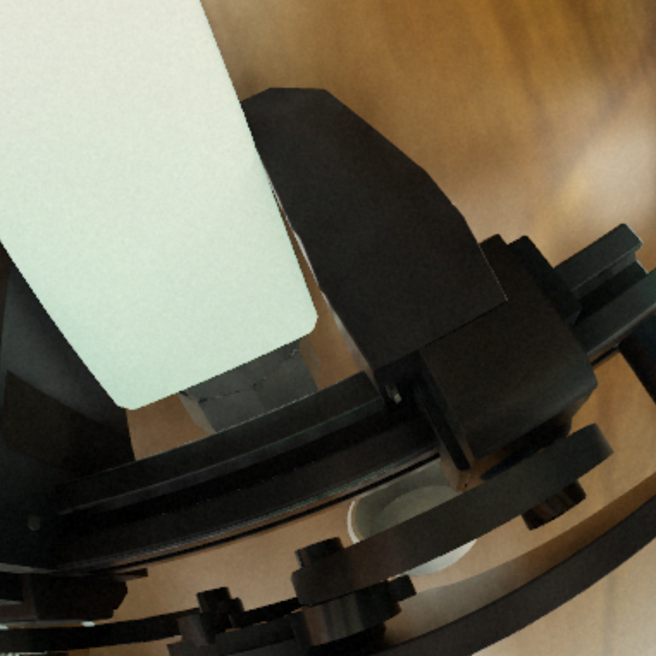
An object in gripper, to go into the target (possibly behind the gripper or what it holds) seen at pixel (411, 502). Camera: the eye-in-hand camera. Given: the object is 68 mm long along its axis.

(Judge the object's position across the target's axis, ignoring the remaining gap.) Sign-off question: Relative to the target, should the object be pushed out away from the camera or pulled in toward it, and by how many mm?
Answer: Out away from the camera, 2 mm

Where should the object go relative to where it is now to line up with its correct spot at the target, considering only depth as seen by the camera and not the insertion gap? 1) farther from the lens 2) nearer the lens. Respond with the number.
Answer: 1

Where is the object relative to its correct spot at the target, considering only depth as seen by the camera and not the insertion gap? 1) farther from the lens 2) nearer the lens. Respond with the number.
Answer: 2

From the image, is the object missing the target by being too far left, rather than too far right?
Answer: Yes

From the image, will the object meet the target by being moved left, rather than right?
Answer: No

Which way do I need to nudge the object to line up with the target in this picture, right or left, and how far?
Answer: Right, 15 mm
